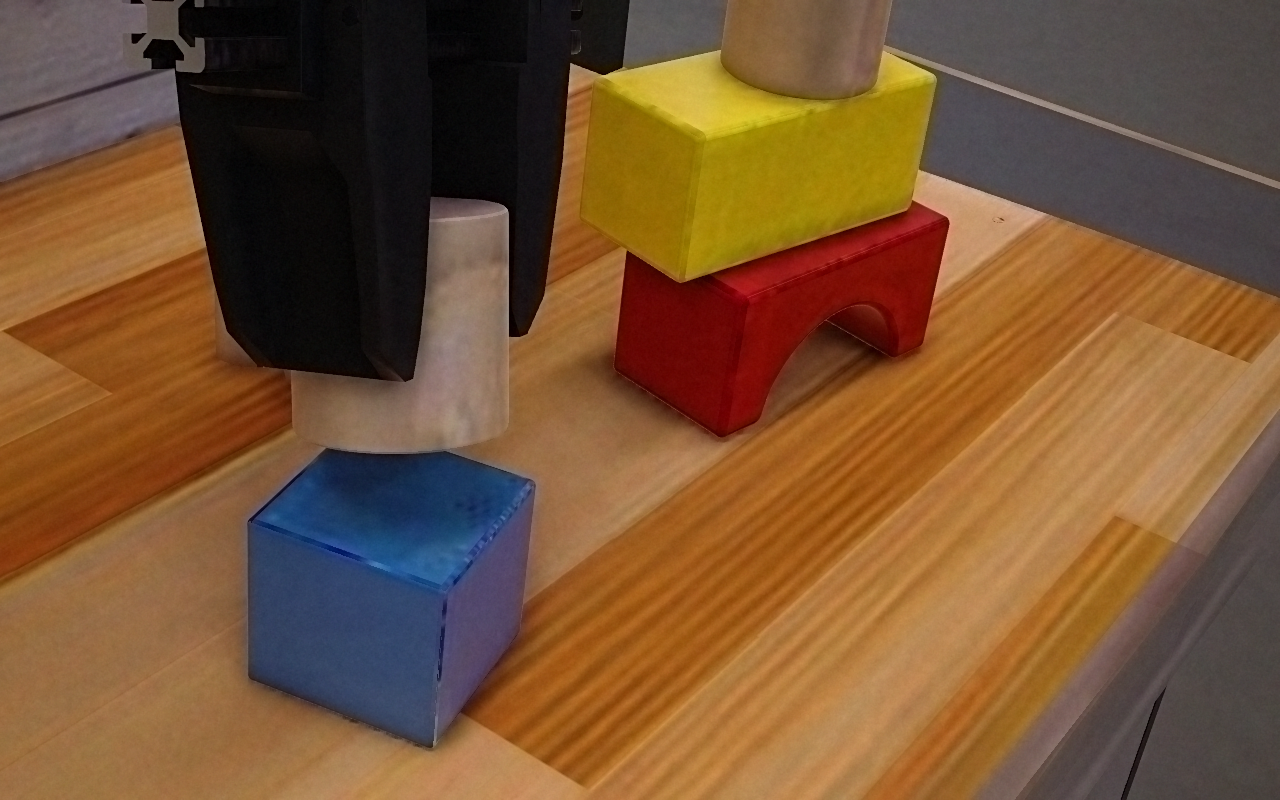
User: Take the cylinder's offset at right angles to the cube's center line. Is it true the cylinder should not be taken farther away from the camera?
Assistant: Yes
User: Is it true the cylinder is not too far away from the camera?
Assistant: No
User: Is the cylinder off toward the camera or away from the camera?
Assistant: away from the camera
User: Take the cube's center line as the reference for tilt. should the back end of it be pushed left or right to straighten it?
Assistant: right
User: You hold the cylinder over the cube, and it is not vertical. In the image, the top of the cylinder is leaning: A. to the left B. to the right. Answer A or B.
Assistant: A
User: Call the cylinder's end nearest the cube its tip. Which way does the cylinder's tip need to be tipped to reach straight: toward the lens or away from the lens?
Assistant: Away from the lens, by 20°.
